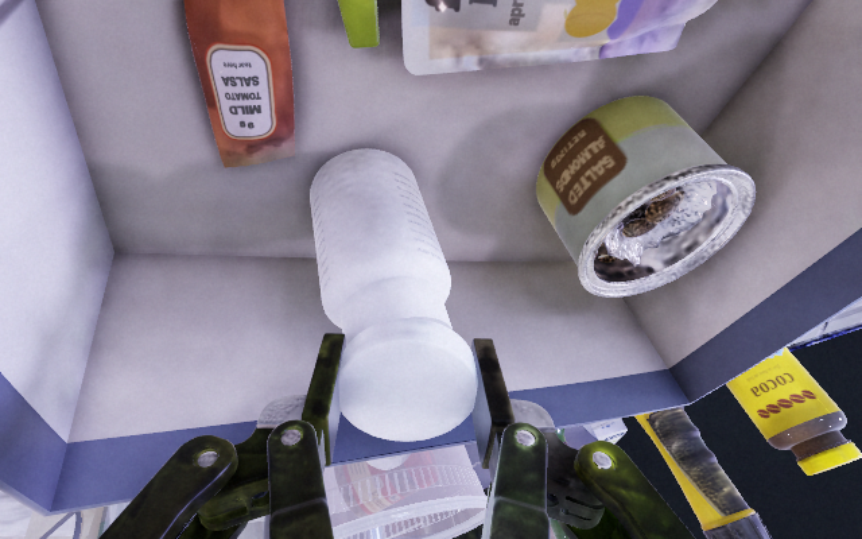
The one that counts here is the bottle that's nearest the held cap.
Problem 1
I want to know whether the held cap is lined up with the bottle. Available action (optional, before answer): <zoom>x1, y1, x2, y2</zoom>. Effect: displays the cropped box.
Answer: <zoom>310, 230, 530, 450</zoom>
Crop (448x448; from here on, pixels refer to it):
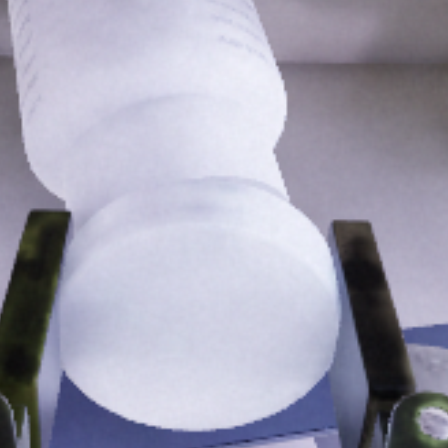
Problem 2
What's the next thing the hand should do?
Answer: Swing the held cap's tail end 9.9 degrees right and 20.4 degrees farther from the camera, pivoting on its leading end. Shift the held cap 5 mm farther from the camera. Then slide it straight on.
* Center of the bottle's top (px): (186, 241)
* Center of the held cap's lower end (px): (198, 286)
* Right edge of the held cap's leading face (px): (334, 267)
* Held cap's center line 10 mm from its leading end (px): (198, 332)
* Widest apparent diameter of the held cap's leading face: 274 px
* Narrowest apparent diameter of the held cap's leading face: 200 px
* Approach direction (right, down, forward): [-0.25, -0.75, 0.61]
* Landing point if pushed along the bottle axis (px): (184, 229)
